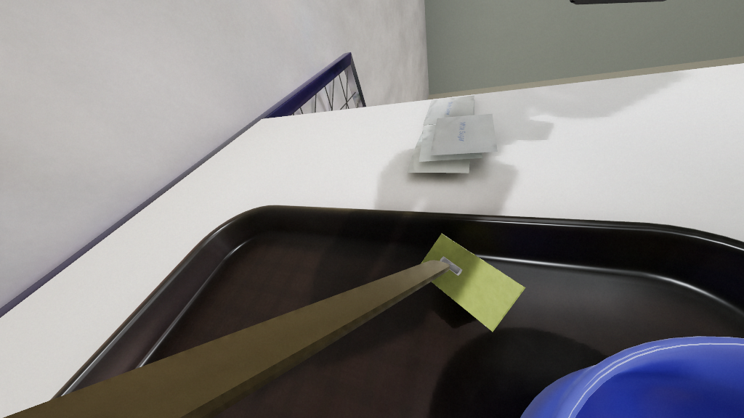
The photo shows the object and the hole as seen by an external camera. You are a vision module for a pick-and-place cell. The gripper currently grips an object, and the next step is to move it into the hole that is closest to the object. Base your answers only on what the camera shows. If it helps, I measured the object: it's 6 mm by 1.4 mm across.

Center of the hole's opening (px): (450, 265)
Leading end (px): (442, 264)
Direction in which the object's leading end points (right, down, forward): [0.55, 0.08, 0.83]
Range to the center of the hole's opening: 8.5 cm
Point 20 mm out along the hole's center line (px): (436, 263)
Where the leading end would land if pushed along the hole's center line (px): (450, 265)

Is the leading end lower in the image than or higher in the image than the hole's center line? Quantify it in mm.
0.0 mm

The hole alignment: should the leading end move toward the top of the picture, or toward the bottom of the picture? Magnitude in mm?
0.0 mm

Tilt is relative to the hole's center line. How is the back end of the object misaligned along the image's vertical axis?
Tilted down

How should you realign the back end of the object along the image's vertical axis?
Tilt it up

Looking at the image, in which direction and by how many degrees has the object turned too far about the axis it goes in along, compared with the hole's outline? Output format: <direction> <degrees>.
counterclockwise 20

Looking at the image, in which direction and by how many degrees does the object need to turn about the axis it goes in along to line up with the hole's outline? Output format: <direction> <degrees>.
clockwise 20

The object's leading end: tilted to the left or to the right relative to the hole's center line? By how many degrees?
Right, 4 degrees

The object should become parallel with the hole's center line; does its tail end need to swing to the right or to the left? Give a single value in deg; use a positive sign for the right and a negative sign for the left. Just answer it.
4
